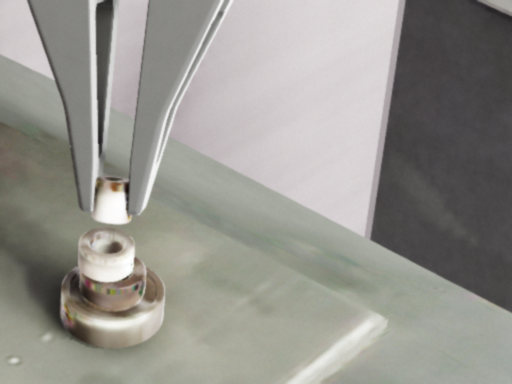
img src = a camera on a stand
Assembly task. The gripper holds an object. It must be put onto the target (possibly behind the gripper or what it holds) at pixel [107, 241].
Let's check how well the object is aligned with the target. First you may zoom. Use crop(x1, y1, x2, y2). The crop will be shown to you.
crop(20, 150, 160, 290)
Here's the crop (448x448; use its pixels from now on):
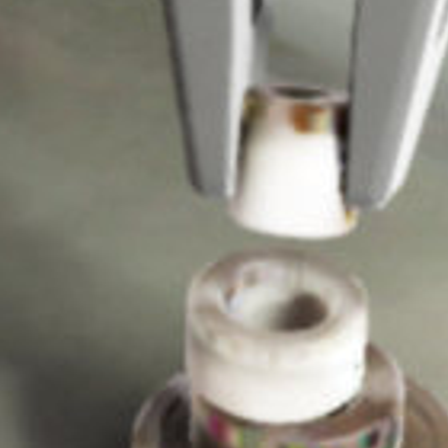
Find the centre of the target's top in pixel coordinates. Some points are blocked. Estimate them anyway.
x=278, y=293
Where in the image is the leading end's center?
x=290, y=226
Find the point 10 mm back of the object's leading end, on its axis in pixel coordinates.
x=302, y=116
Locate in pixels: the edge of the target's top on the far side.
x=281, y=240
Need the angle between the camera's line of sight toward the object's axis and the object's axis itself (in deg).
79°
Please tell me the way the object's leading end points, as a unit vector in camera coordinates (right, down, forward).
[-0.11, 0.98, 0.16]
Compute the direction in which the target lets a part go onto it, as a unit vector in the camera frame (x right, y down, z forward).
[-0.09, 0.82, 0.56]
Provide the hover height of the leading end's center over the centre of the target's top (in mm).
4.0 mm
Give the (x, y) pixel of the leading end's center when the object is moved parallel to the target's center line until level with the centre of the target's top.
x=288, y=263
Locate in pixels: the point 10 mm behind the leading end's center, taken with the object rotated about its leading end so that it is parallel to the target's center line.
x=295, y=134
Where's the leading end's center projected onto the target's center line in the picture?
x=280, y=256
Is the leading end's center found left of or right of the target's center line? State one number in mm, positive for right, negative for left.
0.8
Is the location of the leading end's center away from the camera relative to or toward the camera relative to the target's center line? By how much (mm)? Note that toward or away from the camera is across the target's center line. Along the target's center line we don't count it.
Away, 4.7 mm
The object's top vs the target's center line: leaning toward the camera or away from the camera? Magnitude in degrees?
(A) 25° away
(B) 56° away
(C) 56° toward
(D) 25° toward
A
